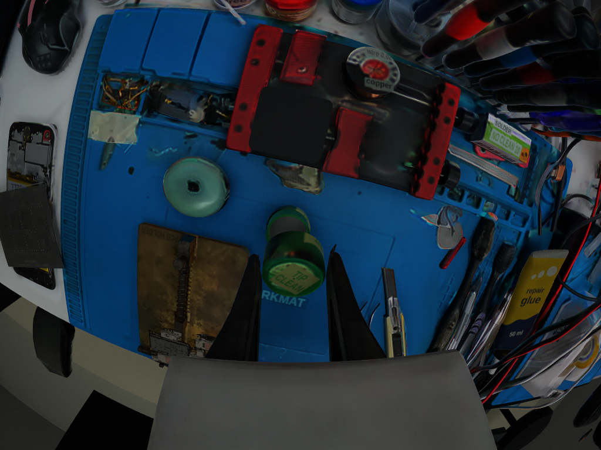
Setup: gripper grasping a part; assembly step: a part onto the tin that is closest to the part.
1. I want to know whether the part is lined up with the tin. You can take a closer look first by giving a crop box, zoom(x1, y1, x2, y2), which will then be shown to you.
zoom(240, 200, 360, 320)
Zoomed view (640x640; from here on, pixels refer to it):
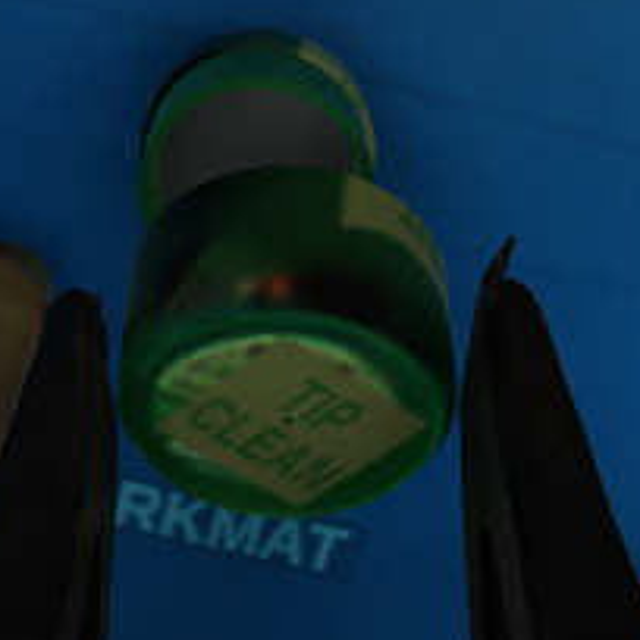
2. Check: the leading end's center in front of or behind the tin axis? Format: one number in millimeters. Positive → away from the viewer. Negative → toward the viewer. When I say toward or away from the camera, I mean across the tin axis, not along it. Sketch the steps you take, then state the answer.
Leading end at (287, 290), tin at (255, 190)
Gap along the axis ≈ 26.6 mm
Pushed straight on, it lands at (285, 203)
Its miss has a component of 12.7 px away from the viewer
Scale that way ≈ 8.56 px/mm
Offset = 12.7 / 8.56 = 1.5 mm
=> +1.5
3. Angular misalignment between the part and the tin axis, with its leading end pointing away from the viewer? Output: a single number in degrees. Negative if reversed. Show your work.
If it were straight, the part would be seen about 21° from end-on
It's seen about 42° from end-on
Its tail end leans 42 - 21 = 21° away from the viewer, so its leading end points toward the viewer
=> -21
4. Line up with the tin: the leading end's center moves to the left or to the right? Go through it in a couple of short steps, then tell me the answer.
Leading end at (287, 290), tin at (255, 190)
Gap along the axis ≈ 26.6 mm
Pushed straight on, it lands at (285, 203)
Its miss has a component of 29.8 px to the right
Scale that way ≈ 9.03 px/mm
Offset = 29.8 / 9.03 = 3.3 mm
=> left
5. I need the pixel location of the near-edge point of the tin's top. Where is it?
(256, 74)
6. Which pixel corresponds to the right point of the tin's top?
(375, 191)
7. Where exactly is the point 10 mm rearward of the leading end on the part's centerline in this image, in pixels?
(287, 364)
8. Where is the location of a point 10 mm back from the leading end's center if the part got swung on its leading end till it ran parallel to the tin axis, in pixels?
(288, 331)
